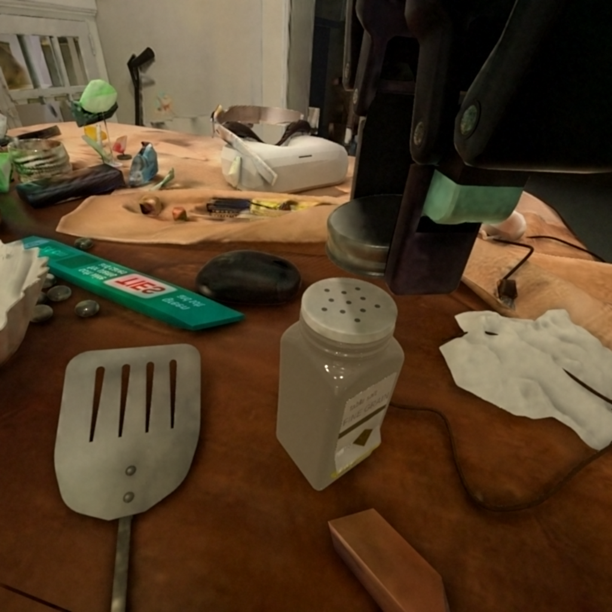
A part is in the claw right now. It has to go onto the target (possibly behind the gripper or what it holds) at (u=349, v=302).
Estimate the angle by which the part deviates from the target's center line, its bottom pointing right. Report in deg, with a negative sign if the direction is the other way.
8
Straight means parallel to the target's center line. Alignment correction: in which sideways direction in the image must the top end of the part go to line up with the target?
Right
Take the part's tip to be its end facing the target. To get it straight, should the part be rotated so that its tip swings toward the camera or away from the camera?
Toward the camera
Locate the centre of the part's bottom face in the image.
(387, 246)
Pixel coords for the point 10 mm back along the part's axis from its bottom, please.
(389, 220)
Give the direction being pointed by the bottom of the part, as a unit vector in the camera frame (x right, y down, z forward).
[0.08, 0.79, 0.61]
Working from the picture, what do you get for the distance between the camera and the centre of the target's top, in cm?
14.7 cm
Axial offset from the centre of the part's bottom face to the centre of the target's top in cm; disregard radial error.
2.70 cm
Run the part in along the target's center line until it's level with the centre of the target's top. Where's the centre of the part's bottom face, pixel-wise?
(373, 306)
